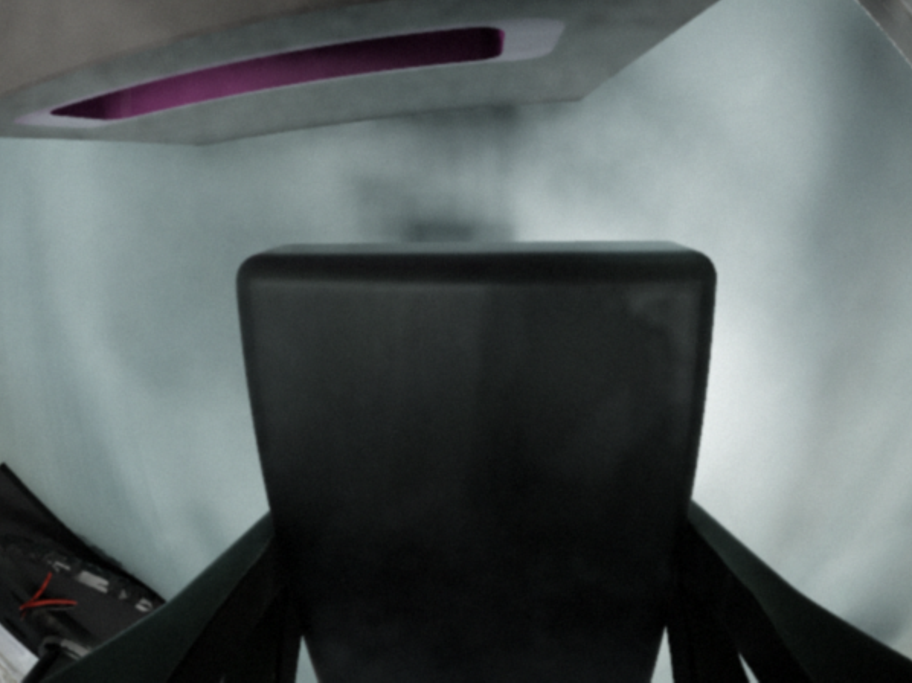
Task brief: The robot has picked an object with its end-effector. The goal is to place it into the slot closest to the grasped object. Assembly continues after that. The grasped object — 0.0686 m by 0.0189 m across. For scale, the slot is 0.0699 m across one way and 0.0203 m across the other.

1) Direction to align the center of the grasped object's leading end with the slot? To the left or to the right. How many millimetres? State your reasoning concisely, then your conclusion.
Leading end at (474, 246), slot at (259, 76)
Gap along the axis ≈ 27.8 mm
Pushed straight in, it lands at (457, 54)
Its miss has a component of 201.5 px to the right
Scale that way ≈ 7.03 px/mm
Offset = 201.5 / 7.03 = 28.7 mm
Final answer: 28.7 mm left
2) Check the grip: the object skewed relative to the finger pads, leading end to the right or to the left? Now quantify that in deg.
0°
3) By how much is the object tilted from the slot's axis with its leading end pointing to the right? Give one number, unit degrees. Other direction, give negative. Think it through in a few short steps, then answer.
Leading end at (474, 246)
50 mm back along its center line: (480, 535)
If it were straight, that would be at (504, 533)
The difference has a component of 23.4 px to the left
At about 5.77 px/mm, that's 23.4 / 5.77 = 4.1 mm
Its back end leans asin(4.1 / 50) = 5° that way, so its leading end points to the right
Final answer: +5
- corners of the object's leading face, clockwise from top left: (232, 257), (276, 241), (677, 237), (719, 252)
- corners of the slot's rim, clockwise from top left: (39, 114), (505, 24), (501, 58), (114, 121)
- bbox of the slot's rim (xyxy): [39, 24, 505, 121]
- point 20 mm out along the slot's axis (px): (270, 214)
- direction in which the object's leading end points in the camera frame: [-0.01, -0.99, -0.13]
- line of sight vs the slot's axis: 78°
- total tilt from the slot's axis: 5°
